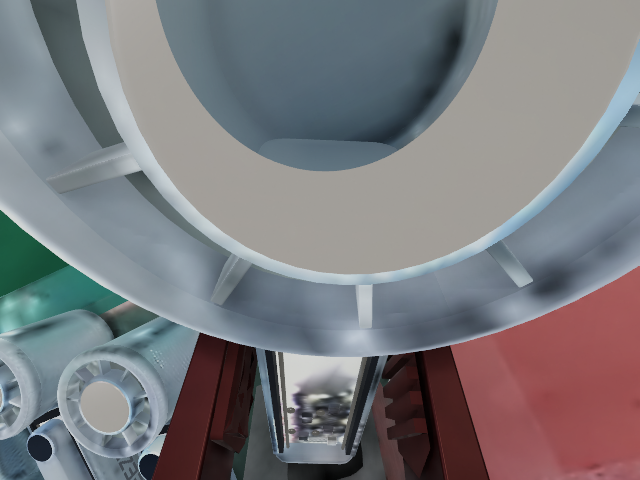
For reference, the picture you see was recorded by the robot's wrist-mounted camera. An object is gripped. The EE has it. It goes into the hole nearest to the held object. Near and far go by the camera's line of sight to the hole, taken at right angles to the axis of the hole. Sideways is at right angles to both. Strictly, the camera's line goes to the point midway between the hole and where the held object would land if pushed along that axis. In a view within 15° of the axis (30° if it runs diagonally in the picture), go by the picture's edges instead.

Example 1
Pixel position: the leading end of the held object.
(315, 415)

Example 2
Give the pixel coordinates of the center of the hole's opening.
(322, 433)

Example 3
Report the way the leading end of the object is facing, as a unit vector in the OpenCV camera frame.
[-0.04, 0.79, 0.61]

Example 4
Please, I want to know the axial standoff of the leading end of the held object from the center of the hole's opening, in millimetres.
7.9 mm

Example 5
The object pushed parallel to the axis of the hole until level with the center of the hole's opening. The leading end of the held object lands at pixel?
(323, 424)

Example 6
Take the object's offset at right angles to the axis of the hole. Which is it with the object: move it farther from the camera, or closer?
Move it closer to the camera, 2.1 mm.

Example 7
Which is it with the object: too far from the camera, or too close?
Too far from the camera, 2.1 mm.

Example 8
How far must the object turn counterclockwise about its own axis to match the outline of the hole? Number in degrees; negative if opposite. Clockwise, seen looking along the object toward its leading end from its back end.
+5.3

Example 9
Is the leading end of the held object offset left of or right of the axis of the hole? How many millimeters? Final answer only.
right, 2.4 mm

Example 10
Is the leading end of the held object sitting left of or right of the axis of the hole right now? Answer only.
right

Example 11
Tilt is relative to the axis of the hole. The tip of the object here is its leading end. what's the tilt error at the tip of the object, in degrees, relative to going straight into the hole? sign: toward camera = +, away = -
-23.4°

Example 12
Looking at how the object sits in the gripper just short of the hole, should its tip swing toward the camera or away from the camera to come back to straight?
Its tip should swing 23.4° toward the camera.

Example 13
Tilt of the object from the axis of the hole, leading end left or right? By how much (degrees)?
left, 15.8°

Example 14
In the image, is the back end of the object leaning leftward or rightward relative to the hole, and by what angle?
Rightward, 15.8°
